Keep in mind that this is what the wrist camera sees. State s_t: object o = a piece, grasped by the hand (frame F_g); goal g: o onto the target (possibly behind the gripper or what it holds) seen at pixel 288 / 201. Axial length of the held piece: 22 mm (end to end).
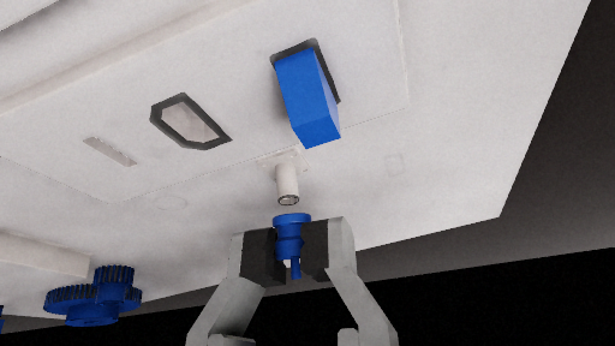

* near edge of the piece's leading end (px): (290, 213)
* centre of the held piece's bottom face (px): (291, 216)
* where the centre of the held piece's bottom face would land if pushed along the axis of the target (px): (289, 200)

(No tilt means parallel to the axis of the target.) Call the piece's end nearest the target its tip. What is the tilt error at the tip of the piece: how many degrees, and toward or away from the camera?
14° toward the camera

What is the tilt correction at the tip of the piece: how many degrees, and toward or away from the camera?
14° away from the camera
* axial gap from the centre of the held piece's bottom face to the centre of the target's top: 7 mm
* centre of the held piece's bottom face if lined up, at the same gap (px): (290, 216)

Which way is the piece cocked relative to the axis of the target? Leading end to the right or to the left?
right

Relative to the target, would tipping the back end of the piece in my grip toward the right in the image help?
Yes
